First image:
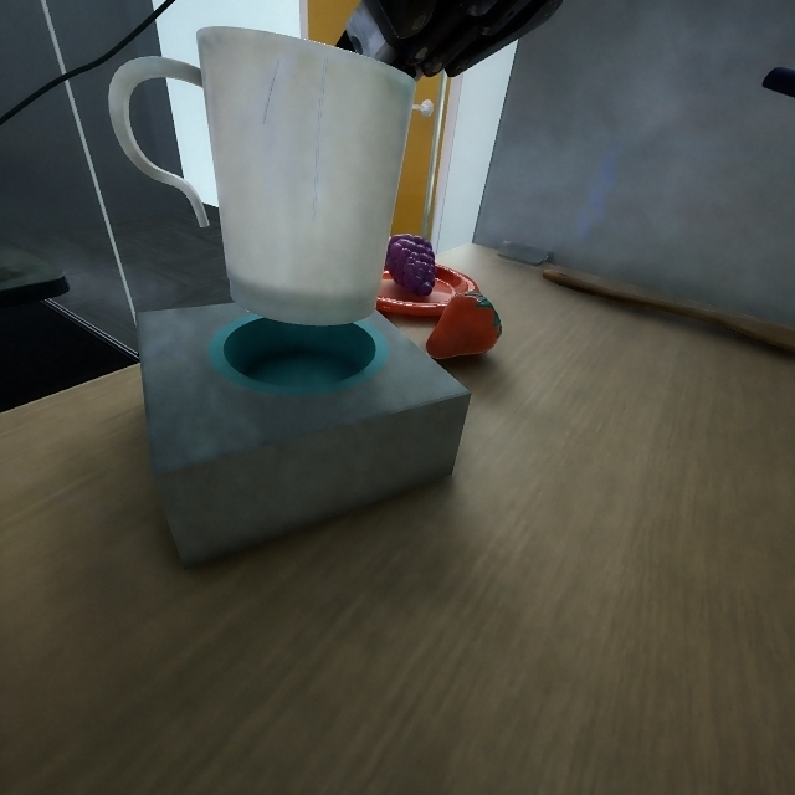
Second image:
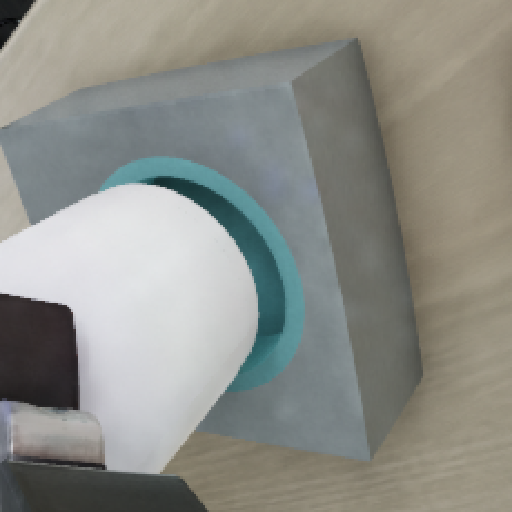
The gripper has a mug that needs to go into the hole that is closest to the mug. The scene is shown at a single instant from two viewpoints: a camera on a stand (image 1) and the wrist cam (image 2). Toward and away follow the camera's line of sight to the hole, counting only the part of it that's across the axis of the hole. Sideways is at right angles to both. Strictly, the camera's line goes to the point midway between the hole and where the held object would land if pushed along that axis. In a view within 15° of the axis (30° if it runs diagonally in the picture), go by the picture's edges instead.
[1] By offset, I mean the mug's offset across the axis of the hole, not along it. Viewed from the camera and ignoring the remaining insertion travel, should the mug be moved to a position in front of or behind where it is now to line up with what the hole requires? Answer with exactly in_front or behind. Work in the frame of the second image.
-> behind
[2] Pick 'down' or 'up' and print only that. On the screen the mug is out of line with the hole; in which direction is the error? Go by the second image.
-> up
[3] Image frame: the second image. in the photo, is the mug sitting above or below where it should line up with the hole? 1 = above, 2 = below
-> 1
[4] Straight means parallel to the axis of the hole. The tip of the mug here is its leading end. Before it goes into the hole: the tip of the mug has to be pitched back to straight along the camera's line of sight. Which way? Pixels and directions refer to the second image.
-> Toward the lens
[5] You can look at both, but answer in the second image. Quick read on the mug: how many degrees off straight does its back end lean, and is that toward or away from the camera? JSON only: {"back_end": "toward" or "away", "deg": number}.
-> {"back_end": "toward", "deg": 5}
